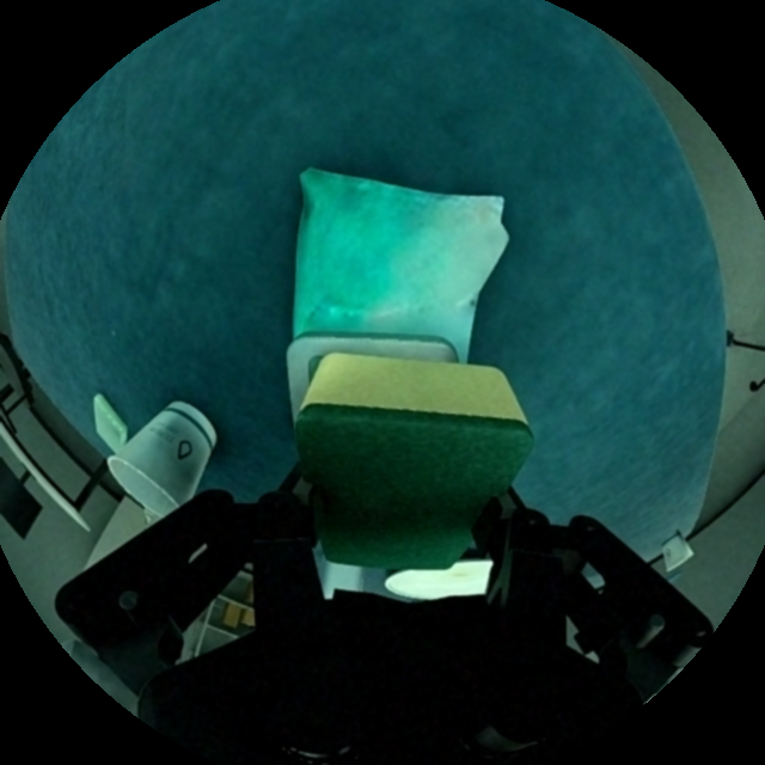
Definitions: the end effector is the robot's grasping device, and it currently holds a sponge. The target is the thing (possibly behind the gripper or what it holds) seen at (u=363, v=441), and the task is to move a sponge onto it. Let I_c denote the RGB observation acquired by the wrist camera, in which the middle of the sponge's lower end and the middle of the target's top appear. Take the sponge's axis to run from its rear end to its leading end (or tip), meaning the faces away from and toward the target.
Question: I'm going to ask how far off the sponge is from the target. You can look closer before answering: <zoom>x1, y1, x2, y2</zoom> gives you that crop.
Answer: <zoom>230, 220, 610, 600</zoom>
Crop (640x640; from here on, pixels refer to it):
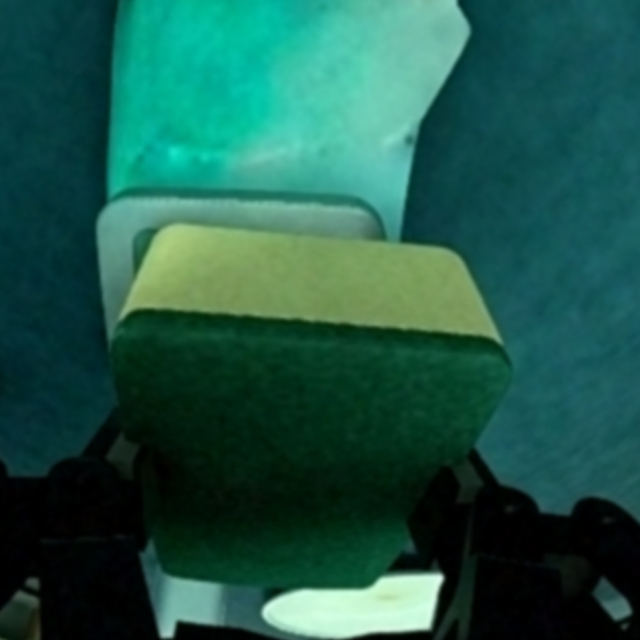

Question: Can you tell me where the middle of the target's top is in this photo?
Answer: [224, 372]

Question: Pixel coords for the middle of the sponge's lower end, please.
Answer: [288, 409]

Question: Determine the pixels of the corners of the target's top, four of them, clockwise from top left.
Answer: [75, 186], [393, 212], [321, 481], [127, 459]

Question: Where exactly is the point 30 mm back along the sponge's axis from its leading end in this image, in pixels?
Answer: [285, 510]

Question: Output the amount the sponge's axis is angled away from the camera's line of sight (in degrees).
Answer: 50°

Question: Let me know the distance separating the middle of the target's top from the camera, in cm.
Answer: 13.2 cm

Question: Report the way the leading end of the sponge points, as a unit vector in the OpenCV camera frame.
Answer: [0.07, -0.56, 0.83]

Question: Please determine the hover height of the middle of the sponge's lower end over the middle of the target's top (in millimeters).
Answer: 9.5 mm

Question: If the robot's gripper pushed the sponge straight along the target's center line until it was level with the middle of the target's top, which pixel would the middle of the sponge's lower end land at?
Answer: [289, 383]

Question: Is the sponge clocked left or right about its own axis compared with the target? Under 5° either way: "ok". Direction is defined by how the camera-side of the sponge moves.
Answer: ok

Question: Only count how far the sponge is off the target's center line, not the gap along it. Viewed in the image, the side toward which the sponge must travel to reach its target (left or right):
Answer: Left

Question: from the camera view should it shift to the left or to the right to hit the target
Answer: to the left

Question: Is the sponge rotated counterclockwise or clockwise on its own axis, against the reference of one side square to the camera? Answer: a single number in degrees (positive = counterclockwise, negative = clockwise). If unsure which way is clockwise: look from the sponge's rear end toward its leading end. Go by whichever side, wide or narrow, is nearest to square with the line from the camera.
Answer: -5
